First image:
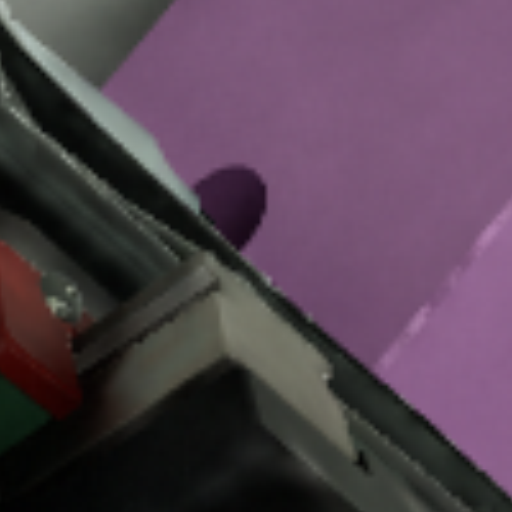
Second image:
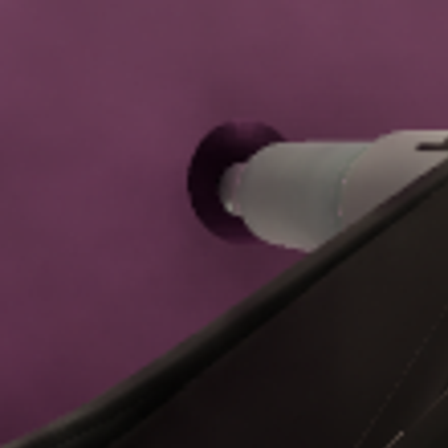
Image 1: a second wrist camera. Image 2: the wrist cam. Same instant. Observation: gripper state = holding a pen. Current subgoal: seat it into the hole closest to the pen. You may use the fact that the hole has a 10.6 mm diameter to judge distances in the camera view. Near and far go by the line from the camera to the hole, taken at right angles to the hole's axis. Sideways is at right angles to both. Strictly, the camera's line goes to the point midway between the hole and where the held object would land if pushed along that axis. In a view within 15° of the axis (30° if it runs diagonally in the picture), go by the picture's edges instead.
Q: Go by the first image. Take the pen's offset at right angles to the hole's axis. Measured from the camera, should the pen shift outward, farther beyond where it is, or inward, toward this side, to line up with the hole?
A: Outward
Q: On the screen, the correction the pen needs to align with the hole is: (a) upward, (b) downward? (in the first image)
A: (a) upward
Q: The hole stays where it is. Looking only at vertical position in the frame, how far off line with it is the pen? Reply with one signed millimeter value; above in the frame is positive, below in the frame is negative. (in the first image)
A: -2 mm
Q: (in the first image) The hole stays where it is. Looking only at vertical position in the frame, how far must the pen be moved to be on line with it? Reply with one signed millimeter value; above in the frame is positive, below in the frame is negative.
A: +2 mm
